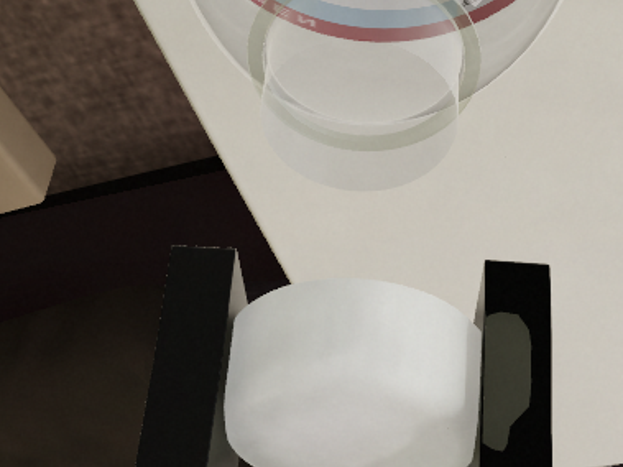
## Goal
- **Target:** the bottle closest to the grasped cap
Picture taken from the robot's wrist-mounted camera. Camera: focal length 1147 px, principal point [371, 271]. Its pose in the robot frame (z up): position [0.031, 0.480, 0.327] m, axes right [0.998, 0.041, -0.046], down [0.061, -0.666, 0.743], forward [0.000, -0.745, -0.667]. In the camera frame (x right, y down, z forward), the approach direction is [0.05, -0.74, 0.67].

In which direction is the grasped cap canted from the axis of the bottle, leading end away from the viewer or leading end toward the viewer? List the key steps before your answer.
Leading end at [358, 349]
10 mm back along its center line: [351, 431]
If it were straight, that would be at [353, 425]
The difference has a component of 6.9 px away from the viewer
At about 5.44 px/mm, that's 6.9 / 5.44 = 1.3 mm
Its back end leans asin(1.3 / 10) = 7° that way, so its leading end points toward the viewer
=> Toward

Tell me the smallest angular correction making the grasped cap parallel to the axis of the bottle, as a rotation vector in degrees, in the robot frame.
[-7, 1, 0]

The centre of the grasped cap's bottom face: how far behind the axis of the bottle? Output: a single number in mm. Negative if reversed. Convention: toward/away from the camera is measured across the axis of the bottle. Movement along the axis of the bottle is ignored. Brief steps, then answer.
Leading end at [358, 349], bottle at [359, 120]
Gap along the axis ≈ 21.6 mm
Pushed straight on, it lands at [367, 209]
Its miss has a component of 87.9 px away from the viewer
Scale that way ≈ 6.27 px/mm
Offset = 87.9 / 6.27 = 14.0 mm
=> 14.0

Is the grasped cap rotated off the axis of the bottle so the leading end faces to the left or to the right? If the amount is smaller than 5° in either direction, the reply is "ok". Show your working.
Leading end at [358, 349]
10 mm back along its center line: [351, 431]
If it were straight, that would be at [353, 425]
The difference has a component of 1.4 px to the left
At about 9.63 px/mm, that's 1.4 / 9.63 = 0.1 mm
Its back end leans asin(0.1 / 10) = 1° that way, so its leading end points to the right
=> ok

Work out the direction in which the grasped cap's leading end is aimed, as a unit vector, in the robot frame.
[0.02, 0.13, -0.99]

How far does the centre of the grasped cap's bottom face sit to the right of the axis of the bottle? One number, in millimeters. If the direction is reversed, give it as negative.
1.8

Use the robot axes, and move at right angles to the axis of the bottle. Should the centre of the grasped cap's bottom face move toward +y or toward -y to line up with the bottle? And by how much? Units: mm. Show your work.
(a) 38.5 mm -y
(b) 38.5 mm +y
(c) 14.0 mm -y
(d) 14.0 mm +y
Move to the right ≈ -1.8 mm, along [1.00, -0.02, 0.00]
Move away from the viewer ≈ -14.0 mm, along [-0.02, -1.00, 0.00]
y: -1.8 × -0.02 + -14.0 × -1.0 = 14.0 mm
=> d

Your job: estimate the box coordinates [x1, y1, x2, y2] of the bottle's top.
[259, 39, 458, 191]

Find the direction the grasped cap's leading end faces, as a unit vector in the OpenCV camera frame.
[0.07, -0.82, 0.57]
